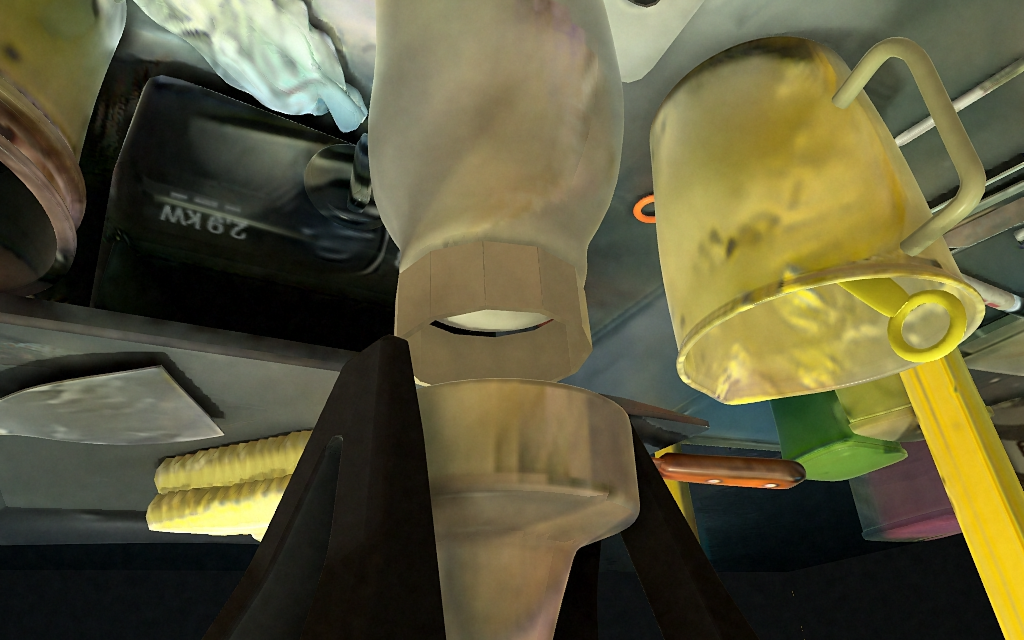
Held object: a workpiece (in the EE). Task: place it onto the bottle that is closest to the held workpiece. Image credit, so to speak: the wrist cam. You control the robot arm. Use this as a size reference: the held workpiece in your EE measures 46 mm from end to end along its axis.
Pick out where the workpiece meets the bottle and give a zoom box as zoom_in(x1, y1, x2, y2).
zoom_in(160, 50, 710, 600)
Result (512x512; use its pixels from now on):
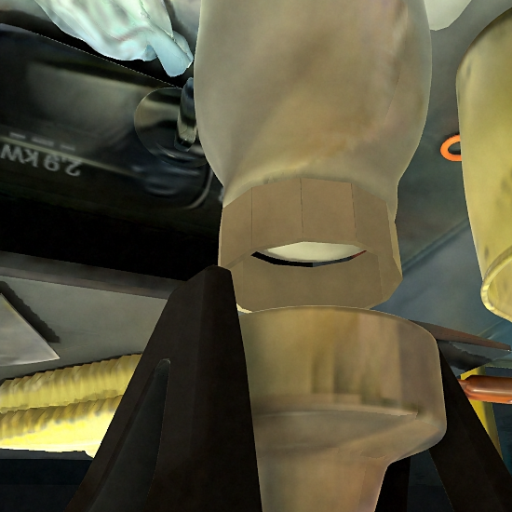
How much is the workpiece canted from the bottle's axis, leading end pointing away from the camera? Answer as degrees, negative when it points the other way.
1
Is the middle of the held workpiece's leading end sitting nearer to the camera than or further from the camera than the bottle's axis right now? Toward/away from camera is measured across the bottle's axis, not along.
nearer
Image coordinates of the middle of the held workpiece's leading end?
[314, 350]
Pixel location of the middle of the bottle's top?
[309, 285]
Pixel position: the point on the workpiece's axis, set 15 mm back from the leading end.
[318, 434]
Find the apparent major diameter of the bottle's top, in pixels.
182
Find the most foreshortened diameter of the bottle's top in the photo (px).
83
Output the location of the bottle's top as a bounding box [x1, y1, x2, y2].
[217, 238, 399, 322]
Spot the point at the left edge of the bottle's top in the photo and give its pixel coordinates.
[217, 290]
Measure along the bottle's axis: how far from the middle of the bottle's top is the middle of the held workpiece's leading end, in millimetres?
18 mm
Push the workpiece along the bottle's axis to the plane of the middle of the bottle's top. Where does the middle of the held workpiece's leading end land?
[309, 262]
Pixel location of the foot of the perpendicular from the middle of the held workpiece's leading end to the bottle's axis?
[313, 368]
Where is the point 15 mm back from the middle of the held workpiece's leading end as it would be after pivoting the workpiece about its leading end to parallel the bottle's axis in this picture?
[318, 434]
